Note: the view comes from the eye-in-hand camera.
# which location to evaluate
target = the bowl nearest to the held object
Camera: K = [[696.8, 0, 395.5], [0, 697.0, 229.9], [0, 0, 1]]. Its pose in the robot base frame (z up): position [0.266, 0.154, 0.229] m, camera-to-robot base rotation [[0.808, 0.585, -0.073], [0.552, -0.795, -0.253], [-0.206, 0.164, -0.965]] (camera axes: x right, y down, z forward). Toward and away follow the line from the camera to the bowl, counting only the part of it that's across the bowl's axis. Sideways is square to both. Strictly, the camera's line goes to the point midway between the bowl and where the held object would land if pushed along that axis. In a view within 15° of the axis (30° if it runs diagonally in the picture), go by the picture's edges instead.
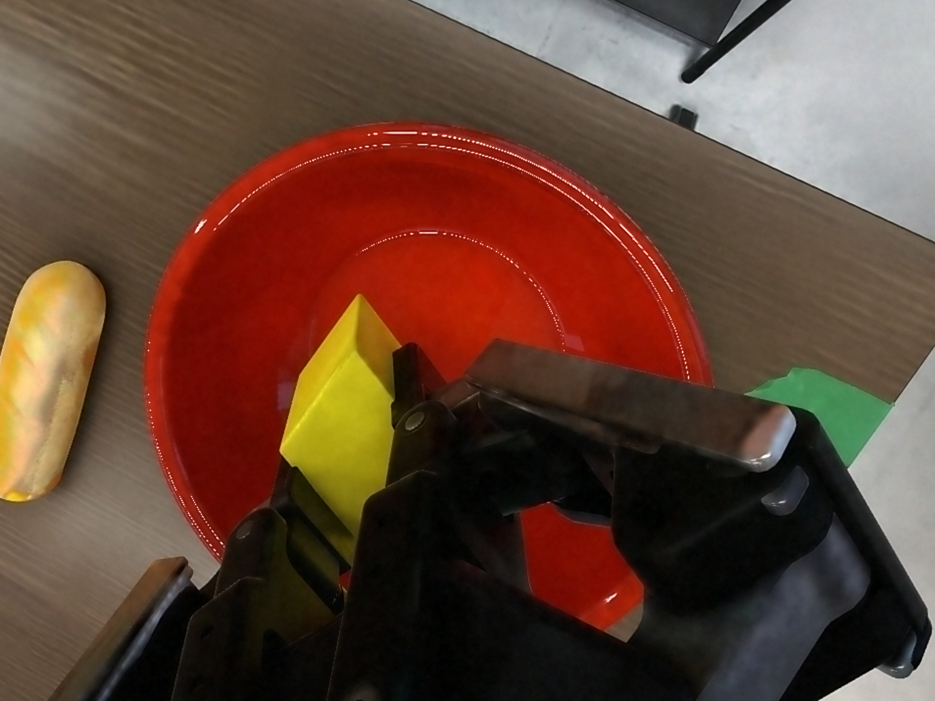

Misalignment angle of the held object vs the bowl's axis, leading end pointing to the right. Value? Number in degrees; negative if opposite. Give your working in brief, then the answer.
Leading end at (373, 390)
30 mm back along its center line: (370, 452)
If it were straight, that would be at (341, 442)
The difference has a component of 30.5 px to the right
At about 4.5 px/mm, that's 30.5 / 4.5 = 6.8 mm
Its tail end leans asin(6.8 / 30) = 13° that way, so its leading end points to the left
Final answer: -13
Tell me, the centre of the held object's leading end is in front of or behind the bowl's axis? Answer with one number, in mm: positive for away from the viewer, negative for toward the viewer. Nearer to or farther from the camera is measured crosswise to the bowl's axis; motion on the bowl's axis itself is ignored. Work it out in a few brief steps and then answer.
Leading end at (373, 390), bowl at (403, 417)
Gap along the axis ≈ 6.8 mm
Pushed straight in, it lands at (379, 380)
Its miss has a component of 20.6 px toward the viewer
Scale that way ≈ 3.35 px/mm
Offset = 20.6 / 3.35 = 6.1 mm
Final answer: -6.1
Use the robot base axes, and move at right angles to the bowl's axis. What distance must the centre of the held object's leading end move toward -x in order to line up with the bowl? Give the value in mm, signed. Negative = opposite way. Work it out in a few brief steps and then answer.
Move to the right ≈ 10.6 mm, along [0.99, 0.14, 0.00]
Move away from the viewer ≈ 6.2 mm, along [0.14, -0.99, 0.00]
x: 10.6 × 0.99 + 6.2 × 0.14 = 11.4 mm
Final answer: -11.4
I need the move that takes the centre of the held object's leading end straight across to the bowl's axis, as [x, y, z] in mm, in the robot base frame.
[11.4, -4.6, 0.0]
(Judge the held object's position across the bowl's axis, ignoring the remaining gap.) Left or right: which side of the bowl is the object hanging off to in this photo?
left
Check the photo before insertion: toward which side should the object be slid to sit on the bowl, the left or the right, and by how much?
The right, 10.6 mm
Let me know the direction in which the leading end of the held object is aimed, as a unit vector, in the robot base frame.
[-0.22, -0.06, -0.97]
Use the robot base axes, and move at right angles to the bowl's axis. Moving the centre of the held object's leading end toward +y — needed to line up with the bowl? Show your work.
Move to the right ≈ 10.6 mm, along [0.99, 0.14, 0.00]
Move away from the viewer ≈ 6.2 mm, along [0.14, -0.99, 0.00]
y: 10.6 × 0.14 + 6.2 × -0.99 = -4.7 mm
Final answer: No
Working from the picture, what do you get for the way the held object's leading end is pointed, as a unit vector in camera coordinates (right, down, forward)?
[-0.01, -0.24, 0.97]
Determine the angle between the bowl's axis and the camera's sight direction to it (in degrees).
27 deg
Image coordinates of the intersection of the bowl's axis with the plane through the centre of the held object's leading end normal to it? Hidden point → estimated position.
(398, 428)
